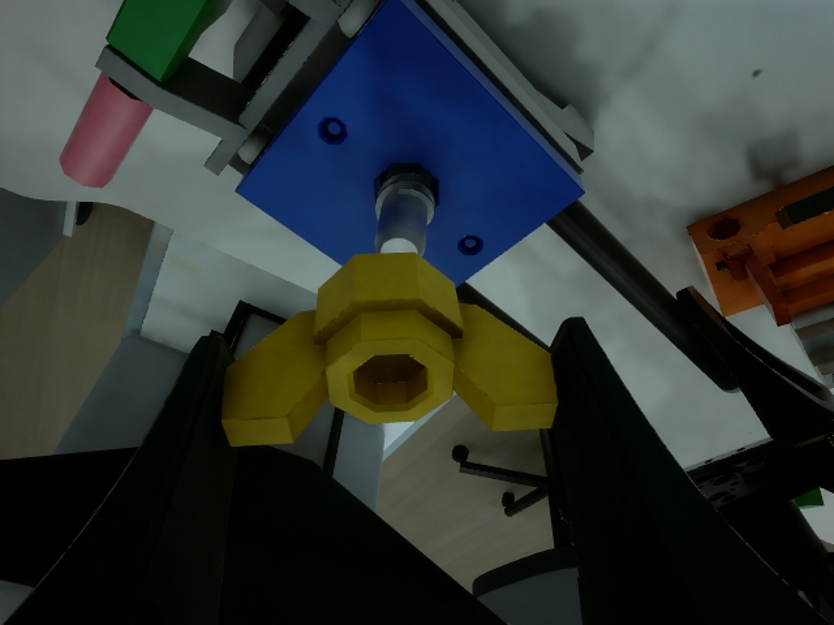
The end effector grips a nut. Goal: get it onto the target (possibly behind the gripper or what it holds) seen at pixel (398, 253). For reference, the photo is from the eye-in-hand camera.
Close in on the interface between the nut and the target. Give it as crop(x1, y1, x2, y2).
crop(230, 180, 570, 520)
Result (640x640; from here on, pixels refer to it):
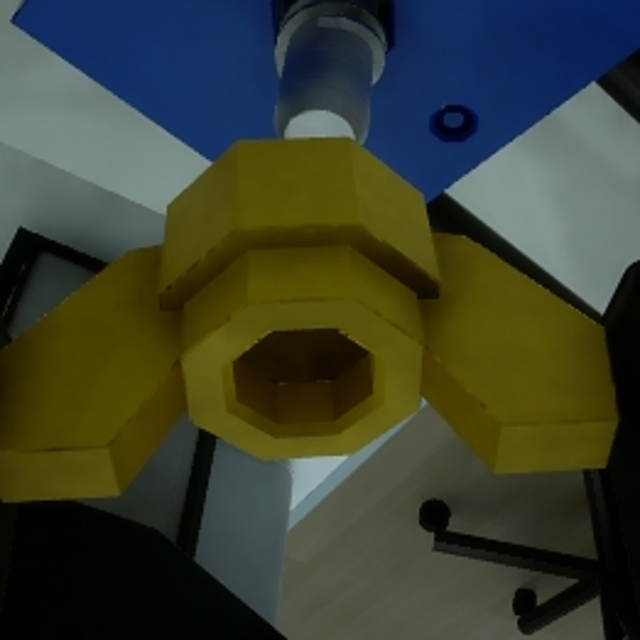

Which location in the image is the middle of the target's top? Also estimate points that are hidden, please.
(318, 138)

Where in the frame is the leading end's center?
(297, 237)

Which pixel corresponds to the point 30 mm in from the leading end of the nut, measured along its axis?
(305, 405)

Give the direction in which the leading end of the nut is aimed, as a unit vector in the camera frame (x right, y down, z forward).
[-0.07, -0.66, 0.75]

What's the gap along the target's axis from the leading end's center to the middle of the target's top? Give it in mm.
30.9 mm

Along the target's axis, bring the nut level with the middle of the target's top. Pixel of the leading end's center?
(316, 105)

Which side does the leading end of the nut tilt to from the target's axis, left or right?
Left

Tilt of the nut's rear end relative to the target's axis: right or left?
Right

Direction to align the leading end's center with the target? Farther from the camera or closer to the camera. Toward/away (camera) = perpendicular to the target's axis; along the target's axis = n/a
Farther

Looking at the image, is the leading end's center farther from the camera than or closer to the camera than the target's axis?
Closer

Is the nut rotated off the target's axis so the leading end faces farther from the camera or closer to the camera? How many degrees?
Farther, 3.8°

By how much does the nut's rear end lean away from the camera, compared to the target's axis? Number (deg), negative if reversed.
-3.8
